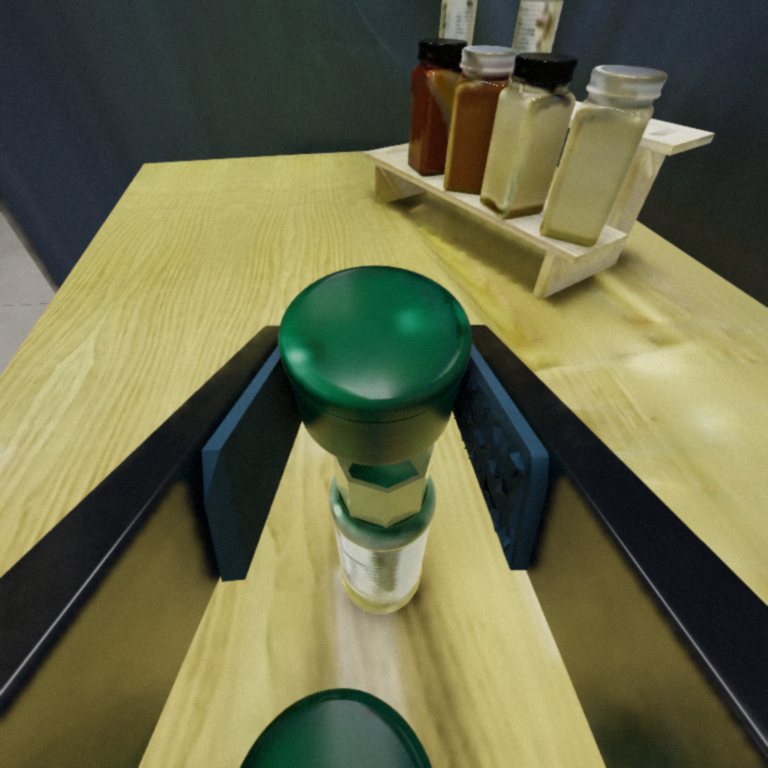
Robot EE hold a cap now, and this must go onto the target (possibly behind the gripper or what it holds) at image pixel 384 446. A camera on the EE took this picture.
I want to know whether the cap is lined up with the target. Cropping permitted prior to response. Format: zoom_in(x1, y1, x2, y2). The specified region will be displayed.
zoom_in(70, 110, 500, 540)
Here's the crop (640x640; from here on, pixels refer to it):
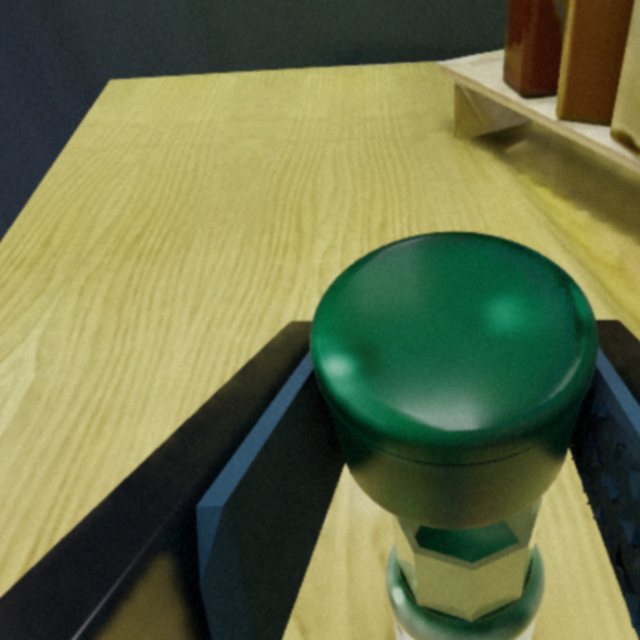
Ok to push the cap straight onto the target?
No. Tilt the cap's top 9° farther from the camera, pivoting on its lower end. Shift the cap 2.2 mm right and 5.4 mm farther from the camera. Then push it straight on.
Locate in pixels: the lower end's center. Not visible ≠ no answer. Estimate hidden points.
(455, 425)
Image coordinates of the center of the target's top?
(467, 501)
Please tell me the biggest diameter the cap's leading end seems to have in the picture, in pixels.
228
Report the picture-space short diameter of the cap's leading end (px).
189
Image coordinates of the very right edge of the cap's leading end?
(568, 426)
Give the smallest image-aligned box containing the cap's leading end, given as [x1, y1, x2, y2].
[341, 340, 568, 530]
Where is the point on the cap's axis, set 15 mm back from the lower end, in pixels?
(455, 361)
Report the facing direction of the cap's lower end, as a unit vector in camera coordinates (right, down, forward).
[-0.01, 0.58, 0.81]
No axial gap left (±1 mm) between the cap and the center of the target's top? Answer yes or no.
No
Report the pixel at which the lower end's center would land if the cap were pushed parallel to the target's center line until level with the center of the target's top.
(455, 525)
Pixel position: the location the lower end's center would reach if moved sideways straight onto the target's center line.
(469, 400)
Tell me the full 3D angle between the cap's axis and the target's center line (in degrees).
9
